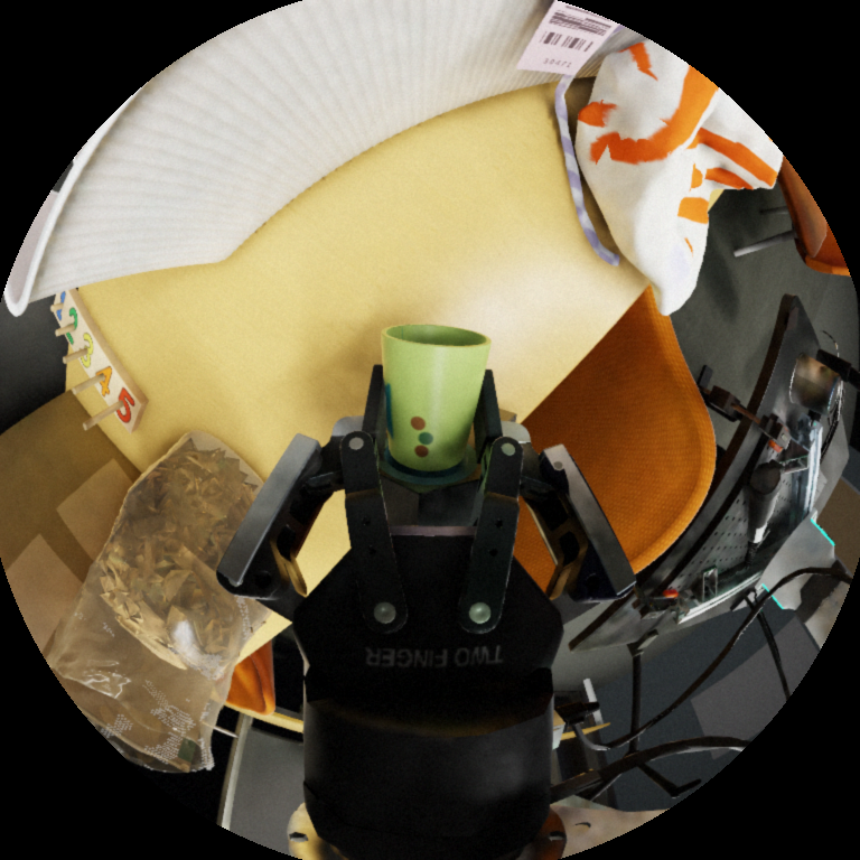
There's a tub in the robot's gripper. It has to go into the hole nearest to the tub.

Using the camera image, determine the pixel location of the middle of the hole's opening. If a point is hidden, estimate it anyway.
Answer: (426, 453)
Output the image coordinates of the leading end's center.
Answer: (426, 449)
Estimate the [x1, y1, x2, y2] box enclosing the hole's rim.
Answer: [384, 434, 468, 477]
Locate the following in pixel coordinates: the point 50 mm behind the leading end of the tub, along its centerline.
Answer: (435, 346)
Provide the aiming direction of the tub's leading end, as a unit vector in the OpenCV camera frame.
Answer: [-0.07, 0.87, 0.48]
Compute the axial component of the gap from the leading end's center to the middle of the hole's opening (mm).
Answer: 3 mm
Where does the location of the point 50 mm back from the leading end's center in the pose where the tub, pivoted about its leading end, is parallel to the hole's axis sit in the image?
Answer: (434, 345)
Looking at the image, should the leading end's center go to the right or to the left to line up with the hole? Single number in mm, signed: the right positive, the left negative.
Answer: 0
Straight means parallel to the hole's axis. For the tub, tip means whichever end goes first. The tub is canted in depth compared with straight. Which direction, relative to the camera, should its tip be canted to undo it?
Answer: Toward the camera
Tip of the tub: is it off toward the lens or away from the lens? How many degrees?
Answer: Away from the lens, 3°
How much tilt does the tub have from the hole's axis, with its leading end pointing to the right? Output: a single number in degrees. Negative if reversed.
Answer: 0
